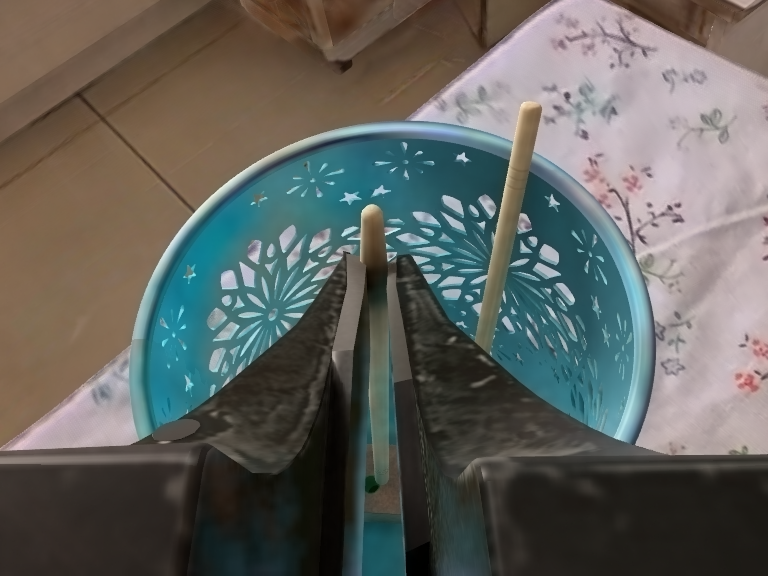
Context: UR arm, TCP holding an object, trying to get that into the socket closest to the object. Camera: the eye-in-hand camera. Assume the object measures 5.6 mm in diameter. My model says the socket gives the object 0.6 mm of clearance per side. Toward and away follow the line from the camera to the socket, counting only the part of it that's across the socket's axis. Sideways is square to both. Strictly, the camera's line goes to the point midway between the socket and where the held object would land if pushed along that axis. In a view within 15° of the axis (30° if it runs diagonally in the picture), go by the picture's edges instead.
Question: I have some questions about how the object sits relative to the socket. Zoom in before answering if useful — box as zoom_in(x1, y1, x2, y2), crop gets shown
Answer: zoom_in(340, 440, 440, 540)
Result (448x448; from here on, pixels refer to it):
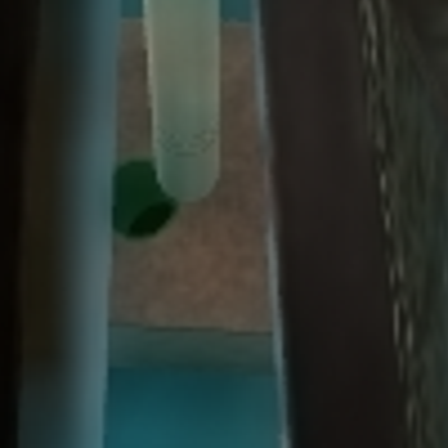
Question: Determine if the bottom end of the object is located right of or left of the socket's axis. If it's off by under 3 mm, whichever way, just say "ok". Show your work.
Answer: Bottom at [187, 172], socket at [138, 198]
Gap along the axis ≈ 5.7 mm
Pushed straight in, it lands at [196, 189]
Its miss has a component of 55.3 px right
Scale that way ≈ 11.0 px/mm
Offset = 55.3 / 11.0 = 5.0 mm
Final answer: right
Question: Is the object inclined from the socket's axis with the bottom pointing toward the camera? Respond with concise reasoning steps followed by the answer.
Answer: Bottom at [187, 172]
30 mm back along its center line: [184, 85]
If it were straight, that would be at [136, 76]
The difference has a component of 32.1 px toward the camera
At about 11.75 px/mm, that's 32.1 / 11.75 = 2.7 mm
Its back end leans asin(2.7 / 30) = 5° that way, so its bottom points away from the camera
Final answer: no
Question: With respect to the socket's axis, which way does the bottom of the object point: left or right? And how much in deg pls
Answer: 6 degrees left
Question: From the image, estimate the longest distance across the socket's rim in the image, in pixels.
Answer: 77
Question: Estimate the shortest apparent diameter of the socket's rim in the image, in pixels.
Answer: 73
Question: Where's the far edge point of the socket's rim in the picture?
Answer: [120, 166]
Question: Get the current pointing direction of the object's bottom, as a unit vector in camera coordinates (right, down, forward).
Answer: [0.01, 0.47, 0.88]
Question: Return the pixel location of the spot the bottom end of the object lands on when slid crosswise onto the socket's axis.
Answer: [128, 182]
